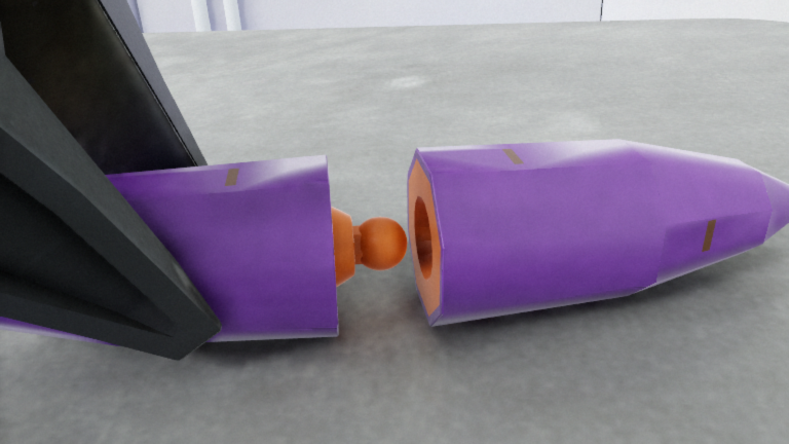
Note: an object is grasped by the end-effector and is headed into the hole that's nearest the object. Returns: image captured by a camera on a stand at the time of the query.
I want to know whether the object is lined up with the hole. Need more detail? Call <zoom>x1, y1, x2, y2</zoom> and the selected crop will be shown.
<zoom>170, 100, 460, 390</zoom>
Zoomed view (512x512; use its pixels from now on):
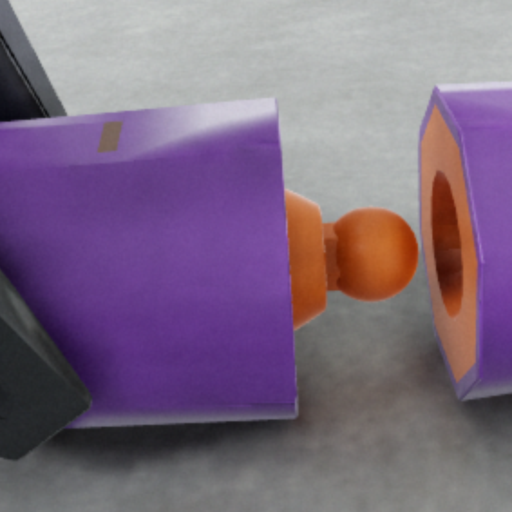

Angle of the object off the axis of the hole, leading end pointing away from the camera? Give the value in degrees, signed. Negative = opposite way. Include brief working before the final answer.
If it were straight, the object would be seen about 81° from end-on
It's seen about 83° from end-on
Its tail end leans 83 - 81 = 2° away from the camera, so its leading end points towards the camera
=> -2

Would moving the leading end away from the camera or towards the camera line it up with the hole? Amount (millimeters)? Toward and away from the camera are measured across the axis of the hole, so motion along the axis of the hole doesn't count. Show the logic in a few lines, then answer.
Leading end at (418, 250), hole at (447, 244)
Gap along the axis ≈ 3.4 mm
Pushed straight in, it lands at (447, 247)
Its miss has a component of 0.3 px away from the camera
Scale that way ≈ 1.55 px/mm
Offset = 0.3 / 1.55 = 0.2 mm
=> towards, 0.2 mm
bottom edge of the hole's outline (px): (455, 317)
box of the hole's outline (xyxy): [432, 173, 462, 316]
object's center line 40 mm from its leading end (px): (64, 274)
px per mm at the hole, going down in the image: 8.7
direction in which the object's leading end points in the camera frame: [0.99, -0.06, 0.10]
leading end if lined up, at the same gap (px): (418, 247)
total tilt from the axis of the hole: 3°
